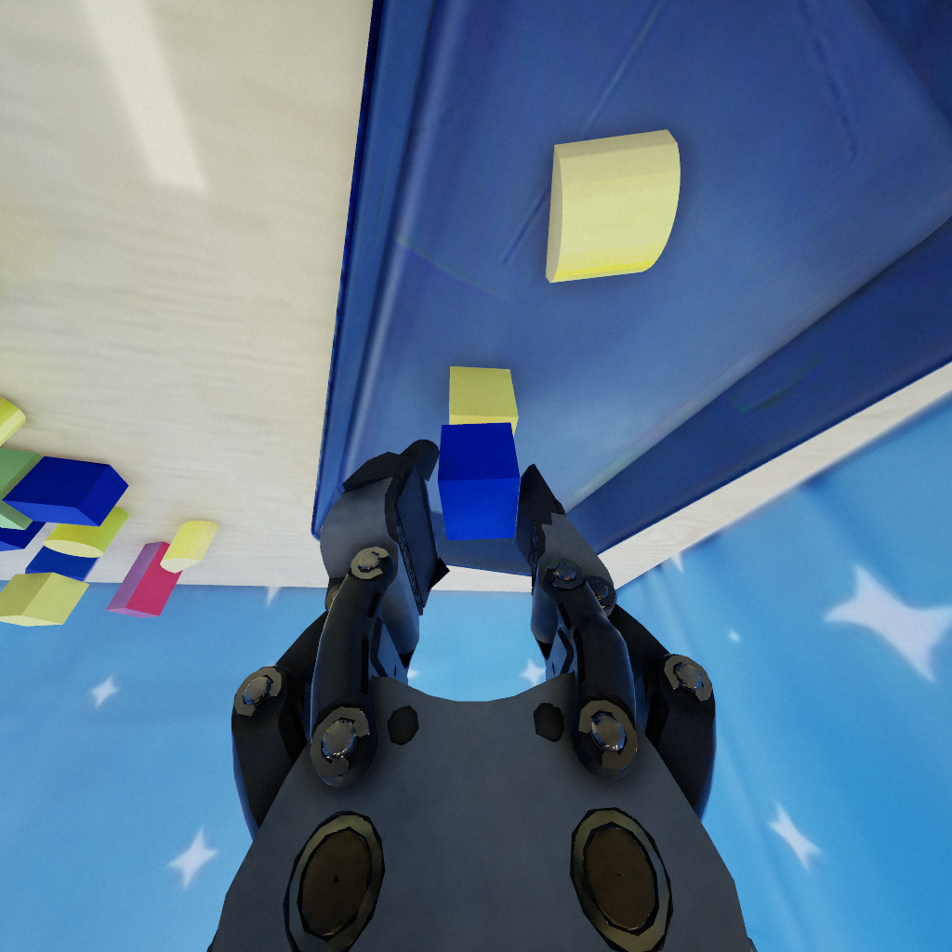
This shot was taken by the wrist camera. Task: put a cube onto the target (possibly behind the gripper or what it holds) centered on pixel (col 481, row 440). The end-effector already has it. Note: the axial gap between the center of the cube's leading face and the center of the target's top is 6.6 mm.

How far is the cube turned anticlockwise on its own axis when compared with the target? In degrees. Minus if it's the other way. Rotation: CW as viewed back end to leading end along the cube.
+6
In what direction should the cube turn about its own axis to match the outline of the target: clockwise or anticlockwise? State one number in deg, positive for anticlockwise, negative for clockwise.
-6
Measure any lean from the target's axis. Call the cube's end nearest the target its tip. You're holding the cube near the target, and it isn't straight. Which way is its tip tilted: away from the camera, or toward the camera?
away
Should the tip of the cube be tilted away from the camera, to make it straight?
No
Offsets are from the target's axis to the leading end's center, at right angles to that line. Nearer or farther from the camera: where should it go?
nearer
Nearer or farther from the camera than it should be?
farther
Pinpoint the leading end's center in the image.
[477, 456]
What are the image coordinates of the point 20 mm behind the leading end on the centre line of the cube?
[478, 491]
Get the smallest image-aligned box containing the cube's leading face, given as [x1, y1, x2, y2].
[441, 422, 510, 485]
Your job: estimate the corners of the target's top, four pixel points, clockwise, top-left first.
[450, 414], [519, 417], [507, 461], [448, 460]
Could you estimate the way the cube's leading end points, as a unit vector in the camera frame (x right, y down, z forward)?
[-0.03, -0.72, 0.69]
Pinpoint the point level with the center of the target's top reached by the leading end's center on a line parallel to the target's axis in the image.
[476, 445]
